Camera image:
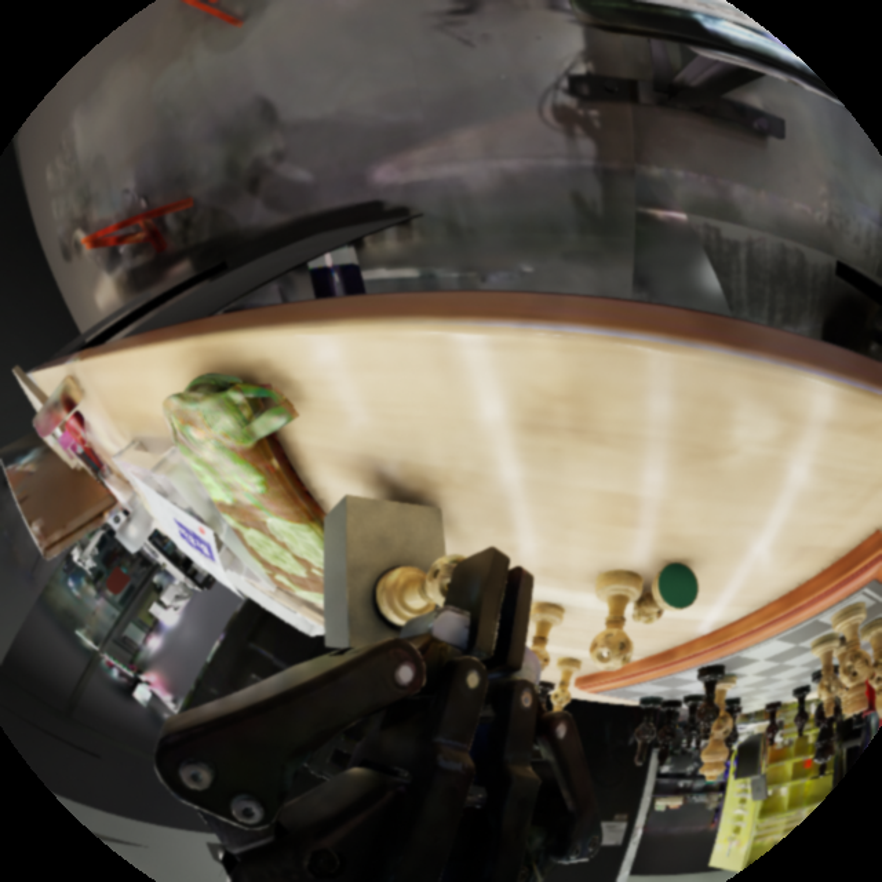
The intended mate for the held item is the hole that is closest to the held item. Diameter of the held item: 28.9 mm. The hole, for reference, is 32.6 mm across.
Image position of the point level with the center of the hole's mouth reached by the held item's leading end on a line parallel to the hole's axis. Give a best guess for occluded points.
[401, 597]
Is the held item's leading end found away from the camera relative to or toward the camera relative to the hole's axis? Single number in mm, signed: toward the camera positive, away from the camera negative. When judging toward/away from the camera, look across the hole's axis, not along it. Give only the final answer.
+1.7
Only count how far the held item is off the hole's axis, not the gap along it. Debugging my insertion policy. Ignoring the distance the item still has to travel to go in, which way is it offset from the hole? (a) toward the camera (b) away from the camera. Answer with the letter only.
a
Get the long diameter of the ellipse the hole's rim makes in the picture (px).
65 px
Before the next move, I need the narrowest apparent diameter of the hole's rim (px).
58 px
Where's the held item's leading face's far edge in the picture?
[427, 591]
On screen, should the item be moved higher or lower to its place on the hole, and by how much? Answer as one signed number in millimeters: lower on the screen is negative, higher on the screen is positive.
-1.8 mm
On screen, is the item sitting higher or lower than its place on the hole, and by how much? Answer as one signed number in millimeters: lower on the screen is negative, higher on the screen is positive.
+1.8 mm
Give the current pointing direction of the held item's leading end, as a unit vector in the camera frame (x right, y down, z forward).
[-0.56, 0.47, 0.68]
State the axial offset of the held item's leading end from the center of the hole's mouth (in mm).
2.5 mm
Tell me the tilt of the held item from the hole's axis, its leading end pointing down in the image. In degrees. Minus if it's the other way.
+1
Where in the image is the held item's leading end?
[403, 596]
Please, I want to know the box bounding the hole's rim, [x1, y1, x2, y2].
[374, 568, 433, 632]
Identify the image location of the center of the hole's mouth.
[404, 600]
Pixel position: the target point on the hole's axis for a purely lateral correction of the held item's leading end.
[407, 599]
